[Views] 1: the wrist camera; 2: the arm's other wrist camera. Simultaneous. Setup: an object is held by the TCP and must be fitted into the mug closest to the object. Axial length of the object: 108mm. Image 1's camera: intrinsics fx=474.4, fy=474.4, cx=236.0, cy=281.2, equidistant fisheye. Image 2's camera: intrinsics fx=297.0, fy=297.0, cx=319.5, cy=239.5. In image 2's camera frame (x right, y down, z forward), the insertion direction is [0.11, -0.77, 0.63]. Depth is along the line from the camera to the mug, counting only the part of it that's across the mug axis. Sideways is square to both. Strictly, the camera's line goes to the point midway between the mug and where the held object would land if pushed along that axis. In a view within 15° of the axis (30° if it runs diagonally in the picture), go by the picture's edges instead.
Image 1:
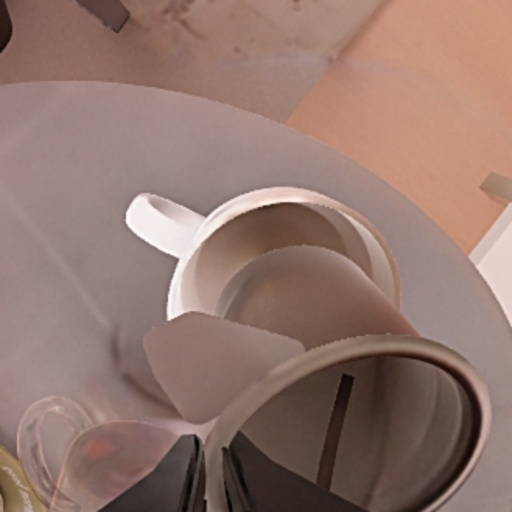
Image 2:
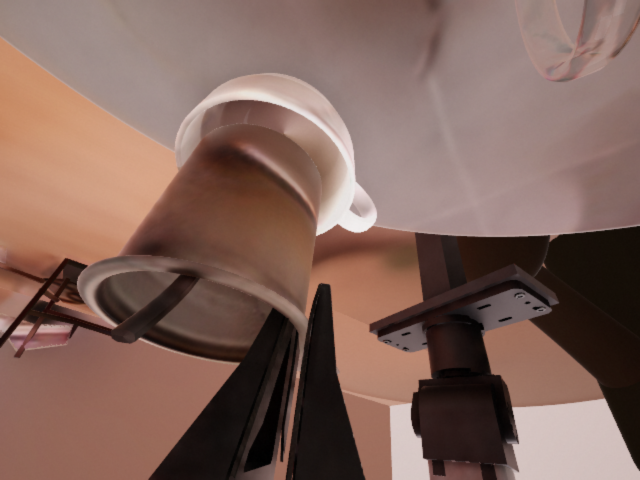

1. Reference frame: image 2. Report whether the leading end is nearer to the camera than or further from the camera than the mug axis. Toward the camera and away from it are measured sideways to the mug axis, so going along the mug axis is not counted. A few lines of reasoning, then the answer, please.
Image 2: leading end at x=258, y=183, mug at x=265, y=184
Image 1: leading end at x=296, y=326, mug at x=289, y=314
Let g be the gap along the axis, d the offset away from image 2's camera, and s the offset to the right in image 2
s ≈ -3.9 mm
In image 2 it looks 0.8 mm out along the axis: 0.68 g + 0.73 d + 0.01 s = 0.8
In image 1 it looks 5.5 mm out along the axis: 0.48 g - 0.6 d - 0.64 s = 5.5
Solving: g = 3.6 mm, d = -2.2 mm
Answer: nearer
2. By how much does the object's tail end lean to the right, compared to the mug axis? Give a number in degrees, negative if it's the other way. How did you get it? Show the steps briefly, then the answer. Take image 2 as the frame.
Leading end at x=258, y=183
50 mm back along its center line: x=231, y=254
If it were straight, that would be at x=231, y=255
The difference has a component of 0.9 px to the left
At about 2.31 px/mm, that's 0.9 / 2.31 = 0.4 mm
Its tail end leans asin(0.4 / 50) = 0° that way
Answer: 0
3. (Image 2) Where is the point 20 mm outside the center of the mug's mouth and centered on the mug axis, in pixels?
x=257, y=209
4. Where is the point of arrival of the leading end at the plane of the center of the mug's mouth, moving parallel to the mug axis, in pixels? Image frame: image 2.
x=260, y=179
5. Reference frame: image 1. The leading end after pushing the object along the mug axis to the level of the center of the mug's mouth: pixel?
x=295, y=322
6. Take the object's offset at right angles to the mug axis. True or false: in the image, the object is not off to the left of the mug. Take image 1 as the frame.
True
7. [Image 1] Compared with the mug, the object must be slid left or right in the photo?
Left
